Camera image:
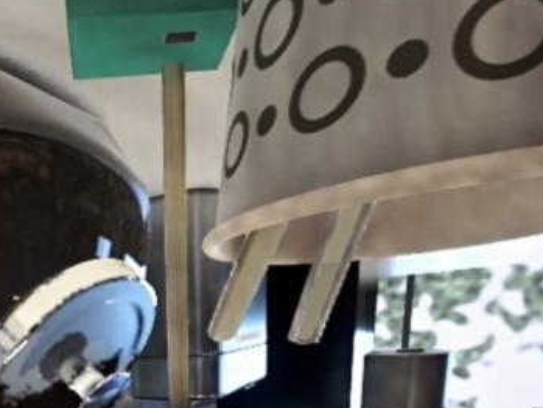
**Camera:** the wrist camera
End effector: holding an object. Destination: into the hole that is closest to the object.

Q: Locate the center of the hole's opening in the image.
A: (180, 37)

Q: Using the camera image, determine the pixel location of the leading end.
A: (173, 64)

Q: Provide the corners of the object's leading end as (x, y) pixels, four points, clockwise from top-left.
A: (162, 62), (185, 61), (183, 66), (161, 67)

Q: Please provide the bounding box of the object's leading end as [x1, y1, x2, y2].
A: [161, 61, 185, 67]

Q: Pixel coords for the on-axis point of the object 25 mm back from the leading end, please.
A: (174, 149)

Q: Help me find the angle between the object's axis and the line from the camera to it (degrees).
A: 64°

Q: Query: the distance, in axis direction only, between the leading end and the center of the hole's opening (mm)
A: 6 mm

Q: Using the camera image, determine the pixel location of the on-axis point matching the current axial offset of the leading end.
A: (181, 57)

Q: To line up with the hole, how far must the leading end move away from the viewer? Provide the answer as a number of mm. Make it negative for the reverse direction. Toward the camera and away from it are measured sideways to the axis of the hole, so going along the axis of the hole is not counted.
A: -3

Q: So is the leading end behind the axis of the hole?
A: yes

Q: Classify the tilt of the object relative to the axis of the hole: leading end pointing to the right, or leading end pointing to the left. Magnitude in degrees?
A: 0°

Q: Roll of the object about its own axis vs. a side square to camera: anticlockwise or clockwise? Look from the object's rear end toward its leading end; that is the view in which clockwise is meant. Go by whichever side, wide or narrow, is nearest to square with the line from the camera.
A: clockwise
